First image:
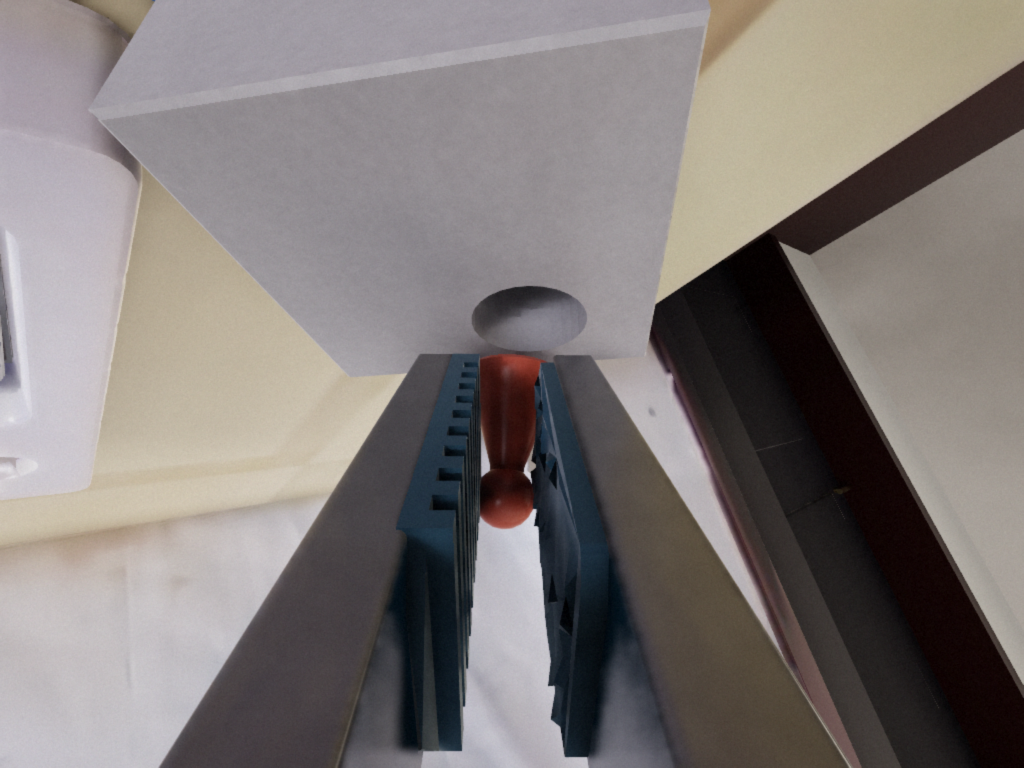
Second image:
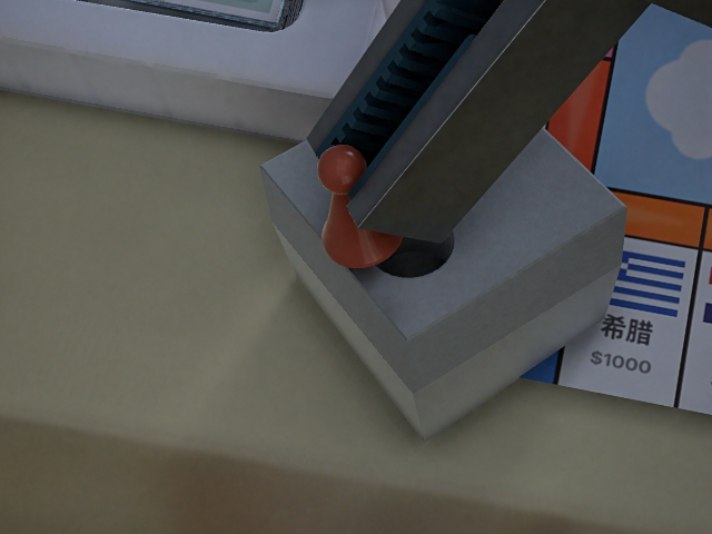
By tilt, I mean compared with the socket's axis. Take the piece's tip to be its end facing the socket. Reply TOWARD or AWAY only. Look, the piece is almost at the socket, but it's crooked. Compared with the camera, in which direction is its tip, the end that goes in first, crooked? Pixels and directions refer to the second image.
TOWARD

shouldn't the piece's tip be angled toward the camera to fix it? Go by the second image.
no

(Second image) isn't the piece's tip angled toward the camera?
yes

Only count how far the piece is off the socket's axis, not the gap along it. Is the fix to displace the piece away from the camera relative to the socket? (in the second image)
Yes

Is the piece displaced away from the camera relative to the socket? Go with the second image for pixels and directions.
No

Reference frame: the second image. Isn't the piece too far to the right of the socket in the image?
No

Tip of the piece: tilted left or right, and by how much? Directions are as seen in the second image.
Right by 6°
